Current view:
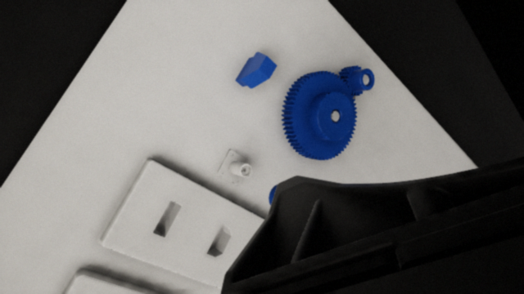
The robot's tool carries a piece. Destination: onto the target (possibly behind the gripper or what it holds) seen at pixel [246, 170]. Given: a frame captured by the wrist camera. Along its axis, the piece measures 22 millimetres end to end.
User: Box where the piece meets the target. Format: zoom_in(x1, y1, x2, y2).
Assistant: zoom_in(200, 140, 300, 240)
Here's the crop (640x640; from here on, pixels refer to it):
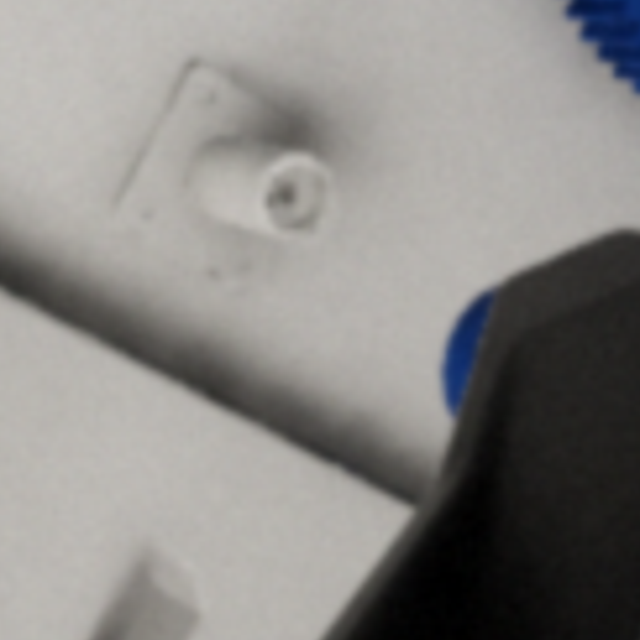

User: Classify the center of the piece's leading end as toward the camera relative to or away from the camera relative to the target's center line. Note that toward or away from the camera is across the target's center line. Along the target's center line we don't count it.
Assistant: Away

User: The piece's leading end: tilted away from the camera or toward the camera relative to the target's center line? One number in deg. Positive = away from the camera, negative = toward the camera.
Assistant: -1

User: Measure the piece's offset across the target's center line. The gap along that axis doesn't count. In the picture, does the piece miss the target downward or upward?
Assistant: It misses downward in the picture.
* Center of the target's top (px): (298,196)
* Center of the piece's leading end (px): (510,364)
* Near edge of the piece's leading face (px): (442,345)
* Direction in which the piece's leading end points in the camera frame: [-0.55, -0.04, 0.83]
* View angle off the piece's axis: 38°
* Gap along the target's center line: 0.0322 m
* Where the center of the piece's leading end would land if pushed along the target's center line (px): (313,298)
